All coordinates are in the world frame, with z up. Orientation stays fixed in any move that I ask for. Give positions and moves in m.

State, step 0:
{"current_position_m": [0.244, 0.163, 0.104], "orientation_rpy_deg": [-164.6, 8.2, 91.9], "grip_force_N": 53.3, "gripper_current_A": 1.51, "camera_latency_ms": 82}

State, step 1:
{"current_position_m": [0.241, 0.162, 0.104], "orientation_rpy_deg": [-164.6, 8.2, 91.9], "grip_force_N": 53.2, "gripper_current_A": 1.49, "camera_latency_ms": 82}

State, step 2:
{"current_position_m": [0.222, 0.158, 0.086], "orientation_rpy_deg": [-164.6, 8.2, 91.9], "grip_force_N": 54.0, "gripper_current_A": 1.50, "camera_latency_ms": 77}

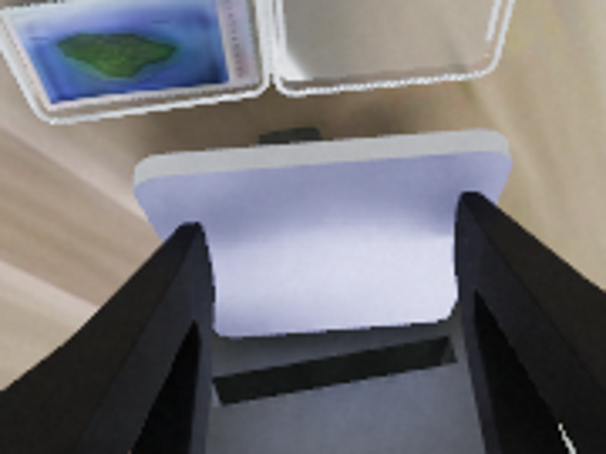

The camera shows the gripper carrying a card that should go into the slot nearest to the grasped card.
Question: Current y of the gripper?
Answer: 0.158 m

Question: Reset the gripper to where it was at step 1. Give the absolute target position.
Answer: [0.241, 0.162, 0.104]

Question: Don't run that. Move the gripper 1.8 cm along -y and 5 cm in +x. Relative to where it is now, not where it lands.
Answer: [0.050, -0.018, 0.000]
